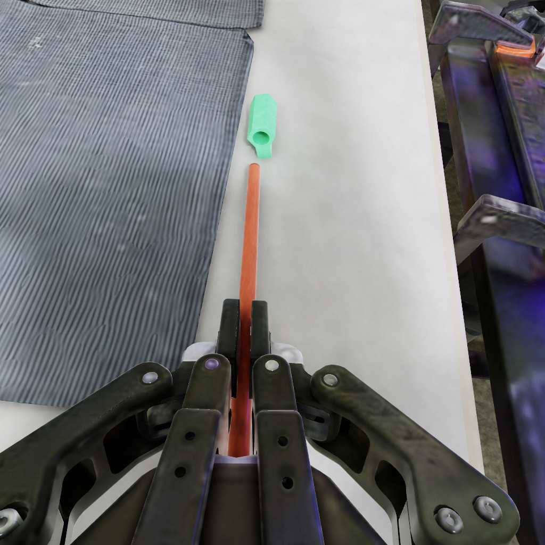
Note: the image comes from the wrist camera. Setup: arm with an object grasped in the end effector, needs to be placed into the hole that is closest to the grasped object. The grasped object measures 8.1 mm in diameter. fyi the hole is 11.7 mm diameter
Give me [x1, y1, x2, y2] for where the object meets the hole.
[190, 90, 300, 200]
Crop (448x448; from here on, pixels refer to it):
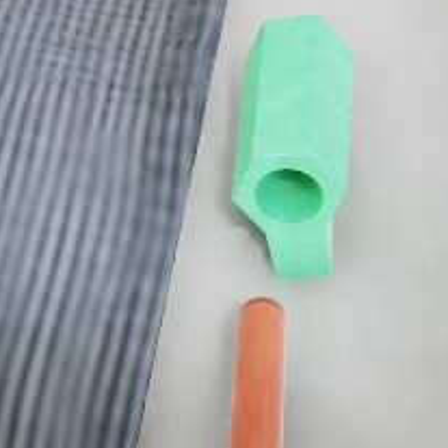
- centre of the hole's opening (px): (288, 196)
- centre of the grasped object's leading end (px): (262, 317)
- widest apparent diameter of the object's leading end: 49 px
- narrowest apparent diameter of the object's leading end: 42 px
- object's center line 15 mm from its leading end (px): (259, 370)
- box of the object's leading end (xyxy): [238, 295, 286, 337]
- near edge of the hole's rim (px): (291, 169)
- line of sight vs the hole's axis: 43°
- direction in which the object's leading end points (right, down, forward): [0.00, -0.76, 0.66]
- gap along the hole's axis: 22.4 mm
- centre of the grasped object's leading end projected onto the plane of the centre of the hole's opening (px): (270, 219)
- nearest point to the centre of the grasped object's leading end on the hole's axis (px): (281, 295)
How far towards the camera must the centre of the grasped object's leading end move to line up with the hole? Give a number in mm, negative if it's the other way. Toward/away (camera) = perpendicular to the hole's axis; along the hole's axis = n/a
5.5
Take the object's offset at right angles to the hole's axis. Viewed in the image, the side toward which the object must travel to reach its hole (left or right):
Right
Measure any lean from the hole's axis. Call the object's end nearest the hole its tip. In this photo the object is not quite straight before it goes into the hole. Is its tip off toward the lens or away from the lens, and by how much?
Away from the lens, 14°
